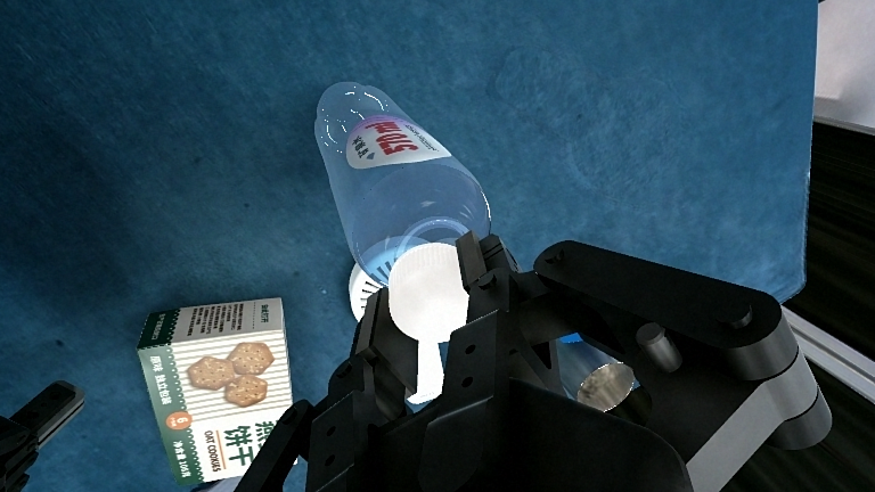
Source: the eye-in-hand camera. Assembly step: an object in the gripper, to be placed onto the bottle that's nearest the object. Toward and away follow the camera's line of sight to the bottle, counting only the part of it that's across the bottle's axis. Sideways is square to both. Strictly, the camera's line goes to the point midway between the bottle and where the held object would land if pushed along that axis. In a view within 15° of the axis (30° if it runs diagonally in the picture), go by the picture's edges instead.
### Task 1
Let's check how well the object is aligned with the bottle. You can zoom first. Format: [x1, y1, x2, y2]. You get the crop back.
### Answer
[350, 190, 540, 380]
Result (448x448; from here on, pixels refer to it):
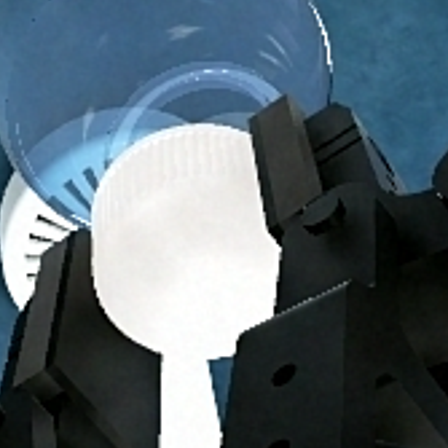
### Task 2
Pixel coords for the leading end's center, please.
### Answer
(198, 217)
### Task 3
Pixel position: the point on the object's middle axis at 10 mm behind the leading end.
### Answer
(202, 255)
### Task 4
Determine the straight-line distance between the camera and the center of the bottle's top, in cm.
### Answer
18.5 cm
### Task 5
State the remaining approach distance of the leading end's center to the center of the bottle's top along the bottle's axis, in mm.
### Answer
12.6 mm
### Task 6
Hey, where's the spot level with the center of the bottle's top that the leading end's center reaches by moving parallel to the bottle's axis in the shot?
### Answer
(176, 178)
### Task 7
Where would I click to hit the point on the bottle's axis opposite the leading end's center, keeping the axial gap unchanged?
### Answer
(229, 198)
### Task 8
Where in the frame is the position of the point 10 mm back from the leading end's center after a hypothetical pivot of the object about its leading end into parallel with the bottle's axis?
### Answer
(217, 253)
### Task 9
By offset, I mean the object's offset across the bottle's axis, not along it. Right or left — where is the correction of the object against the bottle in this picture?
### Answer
Right
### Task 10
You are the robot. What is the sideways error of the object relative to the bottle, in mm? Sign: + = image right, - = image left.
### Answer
-5.4 mm
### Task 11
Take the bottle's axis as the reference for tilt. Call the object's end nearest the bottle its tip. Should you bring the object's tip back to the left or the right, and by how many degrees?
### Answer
The left, 12°
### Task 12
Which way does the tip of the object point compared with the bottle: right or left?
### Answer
Right
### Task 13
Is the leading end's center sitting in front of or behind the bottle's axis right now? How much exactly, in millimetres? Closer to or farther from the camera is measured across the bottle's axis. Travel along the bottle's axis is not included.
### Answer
0.1 mm behind
